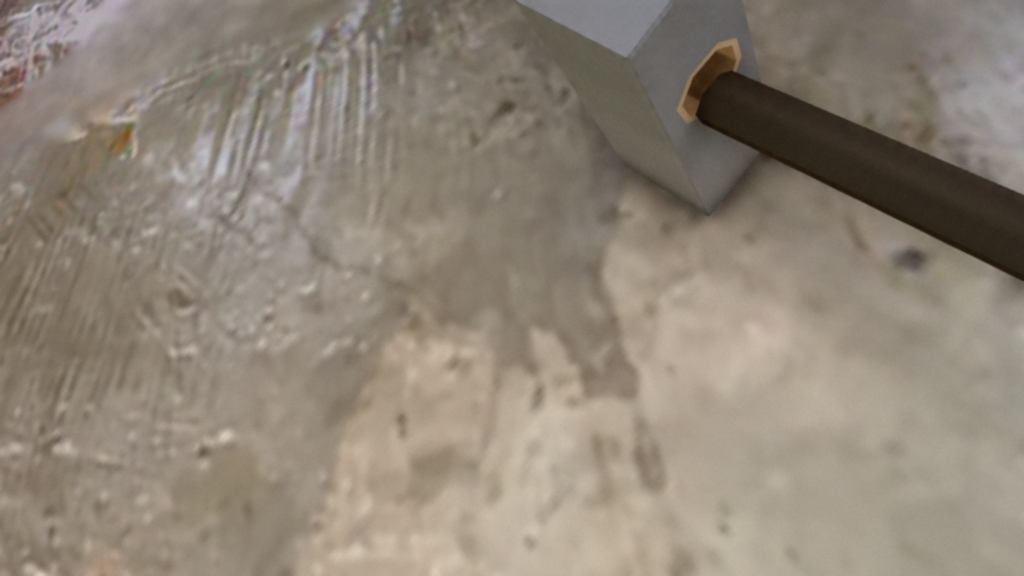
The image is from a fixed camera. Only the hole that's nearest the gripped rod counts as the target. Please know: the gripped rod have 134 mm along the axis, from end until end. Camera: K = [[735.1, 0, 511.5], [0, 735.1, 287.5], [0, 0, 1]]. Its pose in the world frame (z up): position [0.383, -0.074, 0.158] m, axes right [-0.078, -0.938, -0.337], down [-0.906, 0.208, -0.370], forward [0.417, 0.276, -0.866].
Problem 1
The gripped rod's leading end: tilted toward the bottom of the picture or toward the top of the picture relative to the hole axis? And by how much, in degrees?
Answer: 2.0 degrees down

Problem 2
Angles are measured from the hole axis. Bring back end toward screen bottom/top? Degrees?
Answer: Toward screen bottom, 2.0°

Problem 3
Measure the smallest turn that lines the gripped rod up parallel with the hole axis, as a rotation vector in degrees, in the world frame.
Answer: [3, -3, 0]

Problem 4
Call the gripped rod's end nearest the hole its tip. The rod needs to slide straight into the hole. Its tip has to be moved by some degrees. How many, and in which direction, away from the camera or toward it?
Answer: 3.4 degrees, toward the camera.

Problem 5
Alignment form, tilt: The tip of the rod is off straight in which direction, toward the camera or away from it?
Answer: The tip is off straight by 3.4° away from the camera.
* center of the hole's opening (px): (709, 83)
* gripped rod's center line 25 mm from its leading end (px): (833, 152)

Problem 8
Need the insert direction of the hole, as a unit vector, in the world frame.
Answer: [0.75, 0.66, 0.00]
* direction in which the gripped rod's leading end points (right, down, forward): [-0.65, -0.51, 0.55]

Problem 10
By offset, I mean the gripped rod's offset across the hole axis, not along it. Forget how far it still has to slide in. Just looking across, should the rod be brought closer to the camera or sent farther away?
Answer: closer
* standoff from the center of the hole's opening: 0.4 mm
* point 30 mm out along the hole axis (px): (857, 157)
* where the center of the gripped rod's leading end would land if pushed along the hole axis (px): (714, 97)

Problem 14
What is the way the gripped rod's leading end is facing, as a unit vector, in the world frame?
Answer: [0.75, 0.66, -0.07]

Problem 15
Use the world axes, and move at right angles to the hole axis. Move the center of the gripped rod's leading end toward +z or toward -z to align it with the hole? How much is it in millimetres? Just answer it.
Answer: 5.0 mm +z
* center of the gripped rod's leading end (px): (715, 98)
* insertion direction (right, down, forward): [-0.68, -0.54, 0.50]
